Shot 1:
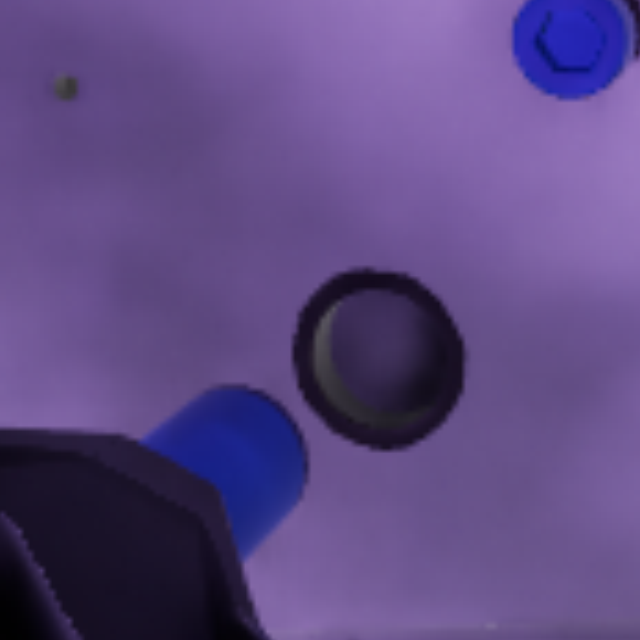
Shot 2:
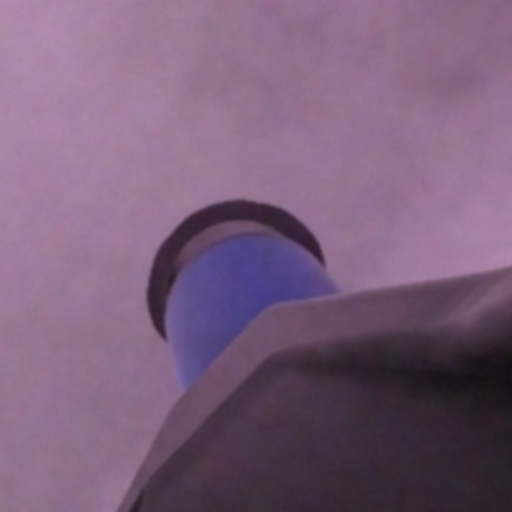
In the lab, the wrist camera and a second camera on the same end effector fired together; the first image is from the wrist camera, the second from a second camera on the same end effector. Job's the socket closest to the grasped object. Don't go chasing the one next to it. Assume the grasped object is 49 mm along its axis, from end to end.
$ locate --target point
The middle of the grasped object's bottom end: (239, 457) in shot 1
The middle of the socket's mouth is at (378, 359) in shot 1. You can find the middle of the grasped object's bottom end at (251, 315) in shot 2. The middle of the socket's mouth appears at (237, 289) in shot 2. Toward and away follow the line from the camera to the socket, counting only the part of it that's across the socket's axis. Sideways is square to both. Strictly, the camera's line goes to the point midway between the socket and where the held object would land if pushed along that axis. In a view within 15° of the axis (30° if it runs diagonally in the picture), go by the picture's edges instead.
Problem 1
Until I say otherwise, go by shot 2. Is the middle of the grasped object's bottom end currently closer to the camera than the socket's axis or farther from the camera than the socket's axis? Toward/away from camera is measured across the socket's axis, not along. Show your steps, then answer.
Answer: Shot 2: leading end at (251, 315), socket at (237, 289)
Shot 1: leading end at (239, 457), socket at (378, 359)
Let g be the gap along the axis, d the offset away from shot 2's camera, and s the offset to the right in shot 2
s ≈ 0.0 mm
In shot 2 it looks 2.8 mm out along the axis: 0.32 g + 0.95 d = 2.8
In shot 1 it looks 18.3 mm out along the axis: 0.33 g - 0.89 d - 0.32 s = 18.3
Solving: g = 33.2 mm, d = -8.2 mm
=> closer
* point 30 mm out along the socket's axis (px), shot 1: (312, 423)
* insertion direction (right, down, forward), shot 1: [0.29, -0.01, 0.96]
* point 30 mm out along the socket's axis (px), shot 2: (283, 379)
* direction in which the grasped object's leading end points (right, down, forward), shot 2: [-0.12, -0.12, 0.99]
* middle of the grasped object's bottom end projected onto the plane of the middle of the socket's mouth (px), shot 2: (207, 230)
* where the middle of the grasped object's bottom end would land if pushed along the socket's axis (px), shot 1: (320, 383)
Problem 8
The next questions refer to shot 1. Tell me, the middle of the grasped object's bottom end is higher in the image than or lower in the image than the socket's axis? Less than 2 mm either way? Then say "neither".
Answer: lower
